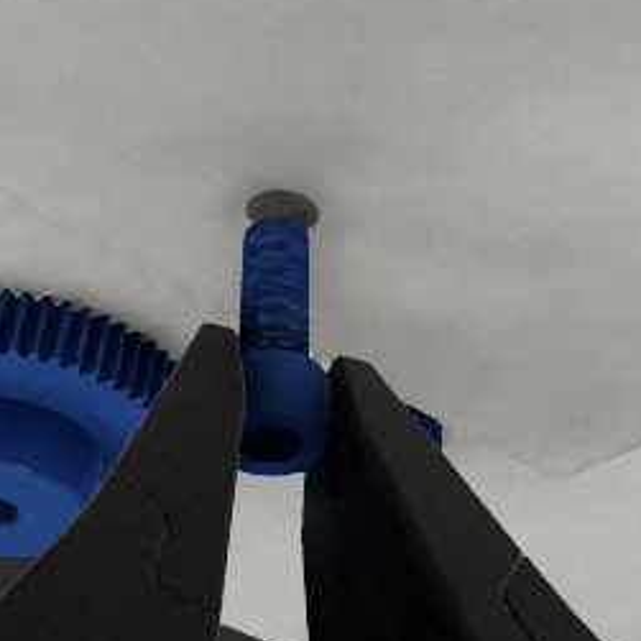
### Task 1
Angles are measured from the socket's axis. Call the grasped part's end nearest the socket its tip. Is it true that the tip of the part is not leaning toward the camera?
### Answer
Yes
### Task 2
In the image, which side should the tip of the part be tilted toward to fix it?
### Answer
Right
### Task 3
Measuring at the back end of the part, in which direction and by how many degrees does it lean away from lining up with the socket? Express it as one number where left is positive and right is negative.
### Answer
-3.6°
